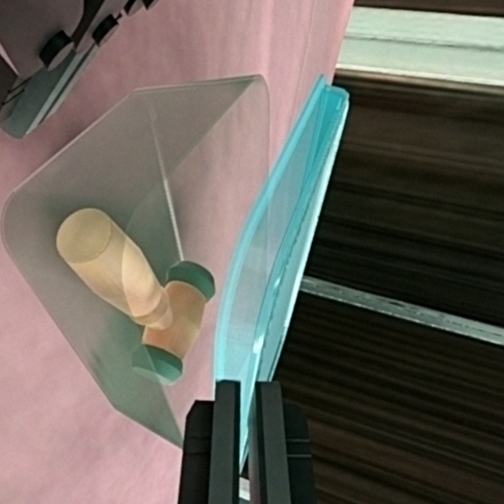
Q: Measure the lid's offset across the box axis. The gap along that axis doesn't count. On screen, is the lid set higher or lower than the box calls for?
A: lower
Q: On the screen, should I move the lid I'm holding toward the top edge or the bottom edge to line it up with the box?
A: top
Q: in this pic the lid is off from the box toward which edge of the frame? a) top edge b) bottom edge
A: b
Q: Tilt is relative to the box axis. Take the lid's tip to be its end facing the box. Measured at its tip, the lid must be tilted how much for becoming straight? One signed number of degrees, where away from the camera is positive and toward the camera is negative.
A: +8°
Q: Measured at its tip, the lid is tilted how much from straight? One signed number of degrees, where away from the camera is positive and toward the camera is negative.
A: -8°
